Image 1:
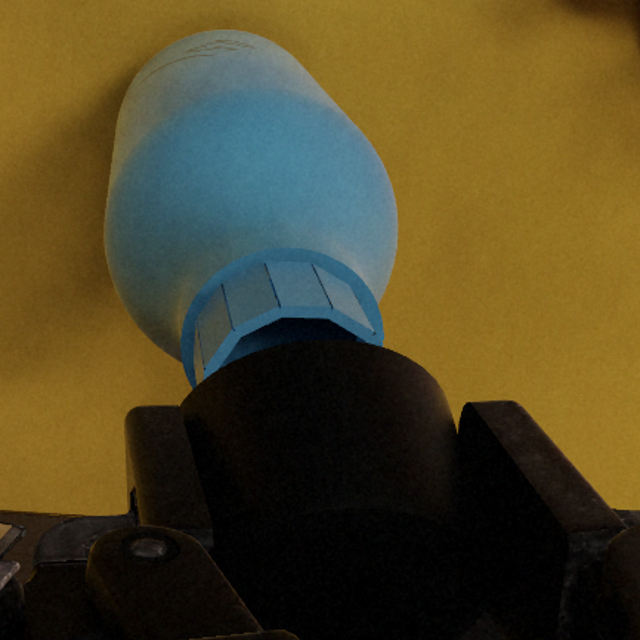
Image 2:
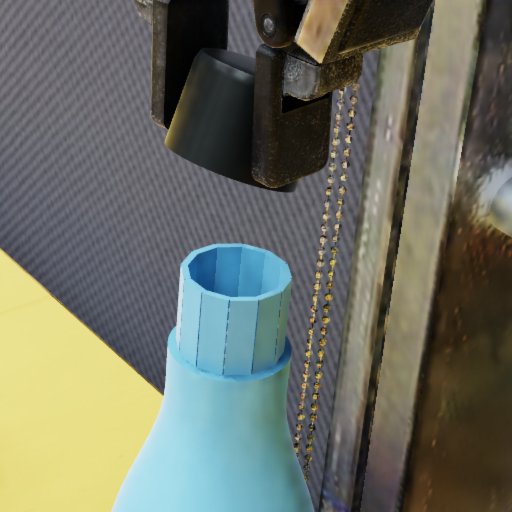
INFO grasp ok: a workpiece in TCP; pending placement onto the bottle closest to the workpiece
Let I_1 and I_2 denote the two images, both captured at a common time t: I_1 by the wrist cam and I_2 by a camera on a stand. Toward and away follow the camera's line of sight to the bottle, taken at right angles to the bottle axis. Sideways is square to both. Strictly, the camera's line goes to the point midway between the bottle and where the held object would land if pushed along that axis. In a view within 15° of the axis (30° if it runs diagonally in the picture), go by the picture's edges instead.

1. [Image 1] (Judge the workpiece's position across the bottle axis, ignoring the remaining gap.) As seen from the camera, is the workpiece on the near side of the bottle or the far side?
near

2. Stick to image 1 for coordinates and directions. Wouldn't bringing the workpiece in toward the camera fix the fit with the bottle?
No

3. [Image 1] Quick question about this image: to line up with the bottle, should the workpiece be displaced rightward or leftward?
It should be displaced rightward.

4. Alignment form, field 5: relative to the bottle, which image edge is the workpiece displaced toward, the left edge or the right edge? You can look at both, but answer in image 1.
Left edge

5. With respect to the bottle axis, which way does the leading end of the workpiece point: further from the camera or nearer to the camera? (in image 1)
Nearer

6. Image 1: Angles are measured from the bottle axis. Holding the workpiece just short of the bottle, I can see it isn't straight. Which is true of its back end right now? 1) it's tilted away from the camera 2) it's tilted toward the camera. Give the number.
1
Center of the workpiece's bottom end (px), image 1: (305, 439)
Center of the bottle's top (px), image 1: (297, 396)
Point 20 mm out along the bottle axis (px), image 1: (314, 446)
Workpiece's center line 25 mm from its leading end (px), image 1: (335, 591)
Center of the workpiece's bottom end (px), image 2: (230, 166)
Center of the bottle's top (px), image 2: (236, 270)
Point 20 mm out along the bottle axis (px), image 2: (241, 209)
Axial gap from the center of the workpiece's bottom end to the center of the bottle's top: 38 mm
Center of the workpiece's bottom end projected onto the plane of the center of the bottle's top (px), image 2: (220, 287)
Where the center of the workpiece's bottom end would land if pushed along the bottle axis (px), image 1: (274, 342)

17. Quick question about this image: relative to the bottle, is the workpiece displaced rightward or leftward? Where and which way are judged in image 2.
It's displaced leftward.

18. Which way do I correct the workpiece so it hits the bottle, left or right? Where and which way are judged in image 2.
right
